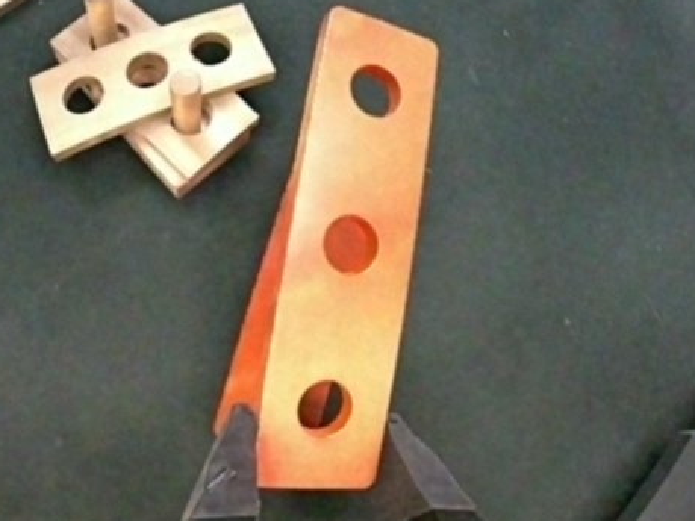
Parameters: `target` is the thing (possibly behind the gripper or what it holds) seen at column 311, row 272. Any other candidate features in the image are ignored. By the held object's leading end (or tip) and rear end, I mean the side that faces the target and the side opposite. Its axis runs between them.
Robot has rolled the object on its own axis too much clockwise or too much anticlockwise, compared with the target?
anticlockwise
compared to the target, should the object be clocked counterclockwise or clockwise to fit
clockwise
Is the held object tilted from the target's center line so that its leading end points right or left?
Left
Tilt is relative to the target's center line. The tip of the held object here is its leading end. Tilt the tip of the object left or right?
Right
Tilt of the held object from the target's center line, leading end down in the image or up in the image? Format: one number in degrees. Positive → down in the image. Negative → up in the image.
-10
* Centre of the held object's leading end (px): (345, 247)
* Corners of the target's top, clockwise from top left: (315, 101), (400, 134), (309, 462), (210, 437)
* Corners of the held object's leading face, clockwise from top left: (322, 12), (432, 53), (363, 479), (243, 477)
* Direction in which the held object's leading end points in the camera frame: [-0.35, -0.12, 0.93]
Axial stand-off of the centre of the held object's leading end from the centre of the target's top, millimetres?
Can't tell exactly when looking along the axis: roughly 32 to 48 mm. A look from the side would help.
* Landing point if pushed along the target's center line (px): (310, 273)
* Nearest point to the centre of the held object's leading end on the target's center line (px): (346, 246)
